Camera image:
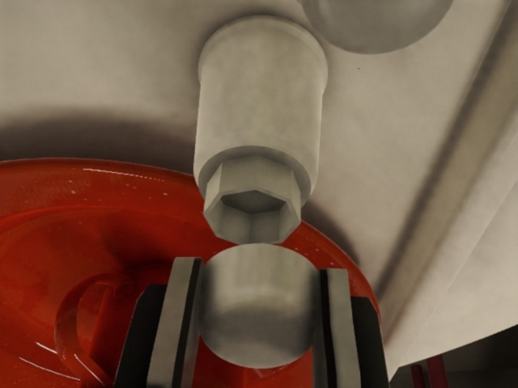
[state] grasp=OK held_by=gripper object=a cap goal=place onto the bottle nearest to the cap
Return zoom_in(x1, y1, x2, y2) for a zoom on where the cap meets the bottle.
zoom_in(160, 148, 400, 388)
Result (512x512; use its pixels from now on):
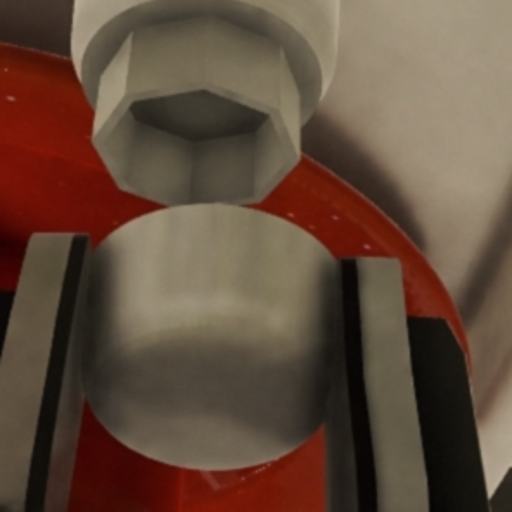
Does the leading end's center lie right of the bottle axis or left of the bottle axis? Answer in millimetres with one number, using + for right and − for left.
3.4
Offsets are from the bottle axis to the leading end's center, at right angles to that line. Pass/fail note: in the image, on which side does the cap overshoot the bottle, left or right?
Right
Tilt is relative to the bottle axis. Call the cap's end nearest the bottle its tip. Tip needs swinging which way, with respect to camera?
Toward the camera.
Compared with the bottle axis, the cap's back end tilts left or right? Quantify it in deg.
0°
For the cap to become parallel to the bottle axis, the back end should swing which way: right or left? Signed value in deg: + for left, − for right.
0
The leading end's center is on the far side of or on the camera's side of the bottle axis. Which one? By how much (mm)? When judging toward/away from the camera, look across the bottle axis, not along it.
far side, 6.3 mm
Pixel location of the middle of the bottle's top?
(196, 151)
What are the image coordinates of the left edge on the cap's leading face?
(80, 290)
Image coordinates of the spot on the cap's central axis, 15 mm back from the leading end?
(208, 401)
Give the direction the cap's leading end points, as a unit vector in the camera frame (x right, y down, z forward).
[0.04, -0.63, 0.77]
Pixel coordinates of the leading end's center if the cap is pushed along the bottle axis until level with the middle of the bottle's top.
(220, 183)
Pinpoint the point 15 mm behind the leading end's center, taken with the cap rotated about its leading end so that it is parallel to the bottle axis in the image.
(207, 412)
